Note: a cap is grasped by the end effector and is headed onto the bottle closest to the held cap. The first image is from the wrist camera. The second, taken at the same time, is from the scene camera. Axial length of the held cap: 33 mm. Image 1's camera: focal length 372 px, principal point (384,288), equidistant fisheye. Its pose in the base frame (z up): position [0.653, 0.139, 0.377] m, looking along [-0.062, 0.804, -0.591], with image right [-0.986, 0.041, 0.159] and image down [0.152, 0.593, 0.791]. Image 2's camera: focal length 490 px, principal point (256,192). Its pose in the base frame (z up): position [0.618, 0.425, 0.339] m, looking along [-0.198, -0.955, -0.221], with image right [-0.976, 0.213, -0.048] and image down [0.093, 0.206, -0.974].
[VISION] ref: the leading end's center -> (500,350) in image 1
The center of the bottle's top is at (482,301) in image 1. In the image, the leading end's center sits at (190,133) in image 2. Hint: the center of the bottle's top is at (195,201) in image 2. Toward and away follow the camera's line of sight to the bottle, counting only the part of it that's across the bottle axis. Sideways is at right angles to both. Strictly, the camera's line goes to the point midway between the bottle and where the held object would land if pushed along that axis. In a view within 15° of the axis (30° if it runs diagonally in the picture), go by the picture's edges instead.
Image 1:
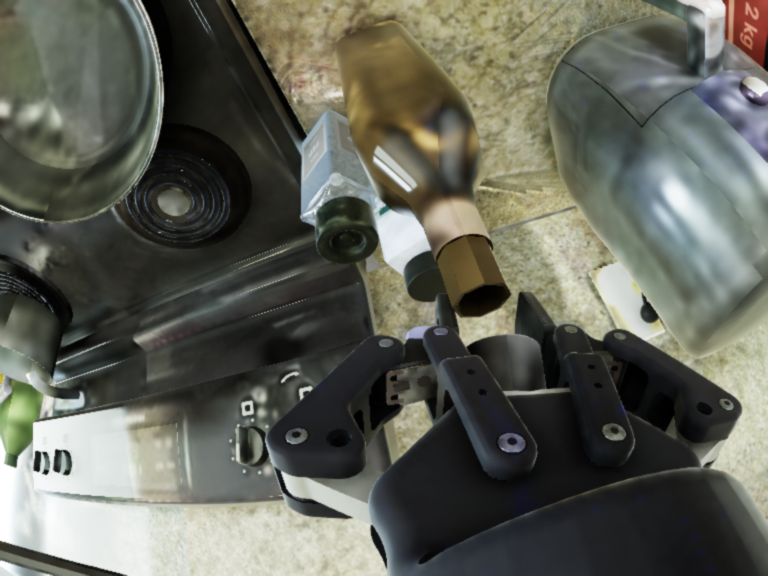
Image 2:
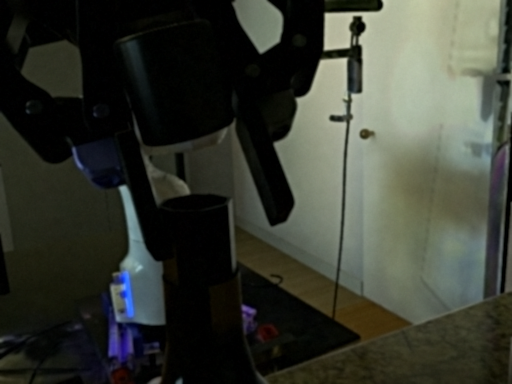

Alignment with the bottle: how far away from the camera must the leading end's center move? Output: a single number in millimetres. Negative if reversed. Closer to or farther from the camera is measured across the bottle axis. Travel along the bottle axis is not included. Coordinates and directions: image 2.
0.1
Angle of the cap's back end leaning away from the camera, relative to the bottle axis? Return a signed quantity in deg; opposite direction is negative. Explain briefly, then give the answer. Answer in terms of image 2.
If it were straight, the cap would be seen about 84° from end-on
It's seen about 81° from end-on
Its back end leans 84 - 81 = 3° closer to the camera, so its leading end points farther from the camera
=> -3
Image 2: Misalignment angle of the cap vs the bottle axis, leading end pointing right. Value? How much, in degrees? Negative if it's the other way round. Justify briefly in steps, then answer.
Leading end at (190,133)
30 mm back along its center line: (163,40)
If it were straight, that would be at (182,38)
The difference has a component of 19.3 px left
At about 3.24 px/mm, that's 19.3 / 3.24 = 6.0 mm
Its back end leans asin(6.0 / 30) = 12° that way, so its leading end points right
=> 12
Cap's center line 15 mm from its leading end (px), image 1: (503,388)
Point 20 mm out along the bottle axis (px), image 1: (497,343)
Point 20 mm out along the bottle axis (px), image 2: (190,142)
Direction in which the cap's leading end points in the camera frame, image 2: [0.23, 0.93, 0.30]
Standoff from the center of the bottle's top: 23.1 mm
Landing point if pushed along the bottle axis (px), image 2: (195,201)
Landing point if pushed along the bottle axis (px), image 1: (482,301)
